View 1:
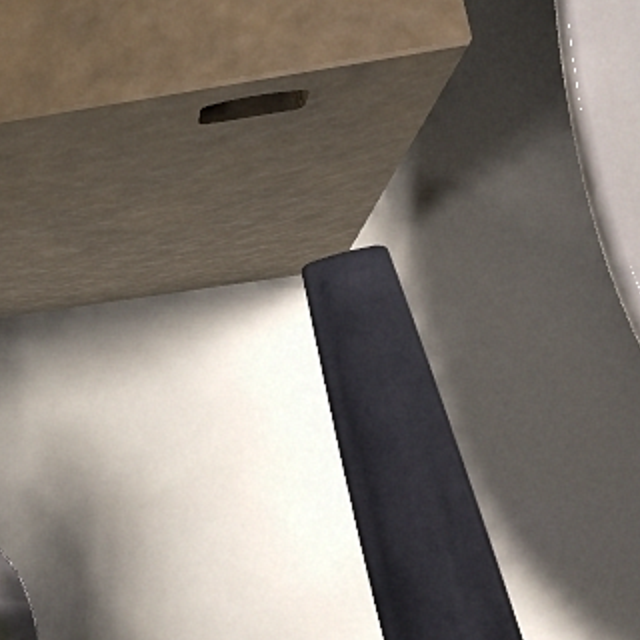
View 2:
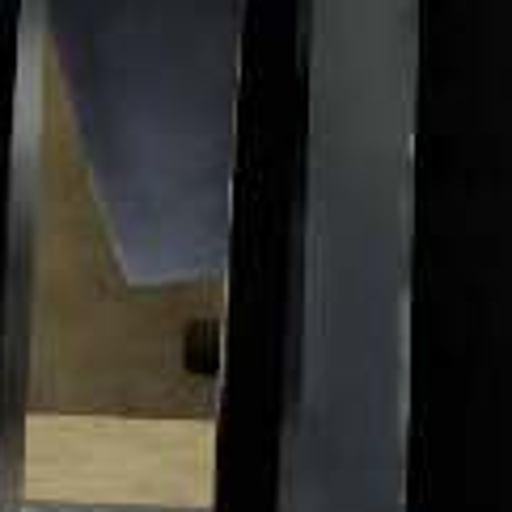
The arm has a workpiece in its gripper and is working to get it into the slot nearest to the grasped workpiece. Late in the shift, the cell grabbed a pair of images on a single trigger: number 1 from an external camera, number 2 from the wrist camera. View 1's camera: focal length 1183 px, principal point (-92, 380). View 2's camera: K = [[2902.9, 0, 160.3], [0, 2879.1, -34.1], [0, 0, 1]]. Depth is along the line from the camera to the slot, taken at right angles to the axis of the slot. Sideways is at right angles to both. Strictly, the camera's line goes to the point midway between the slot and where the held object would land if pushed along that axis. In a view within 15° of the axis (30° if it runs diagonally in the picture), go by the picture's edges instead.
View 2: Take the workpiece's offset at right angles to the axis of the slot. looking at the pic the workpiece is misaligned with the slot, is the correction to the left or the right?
to the right

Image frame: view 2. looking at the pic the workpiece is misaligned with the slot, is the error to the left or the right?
to the left

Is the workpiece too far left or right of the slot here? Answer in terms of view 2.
left

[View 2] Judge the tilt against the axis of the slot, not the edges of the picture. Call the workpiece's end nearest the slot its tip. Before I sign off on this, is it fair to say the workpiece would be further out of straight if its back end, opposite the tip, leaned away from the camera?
No

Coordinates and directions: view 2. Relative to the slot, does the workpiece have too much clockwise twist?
No.

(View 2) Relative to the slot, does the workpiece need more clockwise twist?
Yes.

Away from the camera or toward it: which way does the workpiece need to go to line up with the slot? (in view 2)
toward

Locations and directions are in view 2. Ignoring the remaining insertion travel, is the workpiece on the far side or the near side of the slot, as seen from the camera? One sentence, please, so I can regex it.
It is on the far side.

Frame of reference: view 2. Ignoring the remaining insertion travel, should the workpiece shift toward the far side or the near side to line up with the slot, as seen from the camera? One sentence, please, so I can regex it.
It should shift toward the near side.
